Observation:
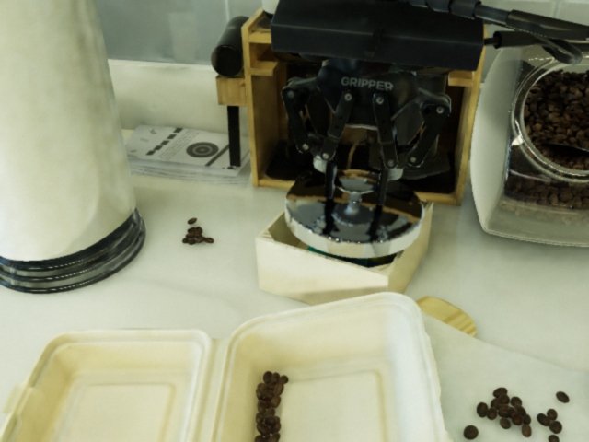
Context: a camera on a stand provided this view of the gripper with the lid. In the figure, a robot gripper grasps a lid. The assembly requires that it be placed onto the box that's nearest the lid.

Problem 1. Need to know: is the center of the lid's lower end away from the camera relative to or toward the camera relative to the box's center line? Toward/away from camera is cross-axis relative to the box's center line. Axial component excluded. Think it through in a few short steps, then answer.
Lower end at [352, 217], box at [347, 218]
Gap along the axis ≈ 10.7 mm
Pushed straight on, it lands at [352, 226]
Its miss has a component of 7.4 px toward the camera
Scale that way ≈ 0.6 px/mm
Offset = 7.4 / 0.6 = 12.3 mm
=> Toward
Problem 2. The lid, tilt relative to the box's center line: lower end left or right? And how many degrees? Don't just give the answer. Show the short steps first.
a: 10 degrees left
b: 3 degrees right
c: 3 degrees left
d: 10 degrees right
Lower end at [352, 217]
30 mm back along its center line: [355, 189]
If it were straight, that would be at [353, 189]
The difference has a component of 1.9 px right
At about 1.11 px/mm, that's 1.9 / 1.11 = 1.7 mm
Its rear end leans asin(1.7 / 30) = 3° that way, so its lower end points left
=> c
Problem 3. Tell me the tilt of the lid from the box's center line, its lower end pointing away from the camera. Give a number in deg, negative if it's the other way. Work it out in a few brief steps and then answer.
If it were straight, the lid would be seen about 56° from end-on
It's seen about 57° from end-on
Its rear end leans 57 - 56 = 1° away from the camera, so its lower end points toward the camera
=> -1
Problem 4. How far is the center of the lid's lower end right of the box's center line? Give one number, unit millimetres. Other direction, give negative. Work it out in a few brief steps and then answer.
Lower end at [352, 217], box at [347, 218]
Gap along the axis ≈ 10.7 mm
Pushed straight on, it lands at [352, 226]
Its miss has a component of 4.9 px right
Scale that way ≈ 1.05 px/mm
Offset = 4.9 / 1.05 = 4.7 mm
=> 4.7
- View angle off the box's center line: 56 degrees
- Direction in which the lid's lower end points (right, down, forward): [-0.04, 0.83, 0.55]
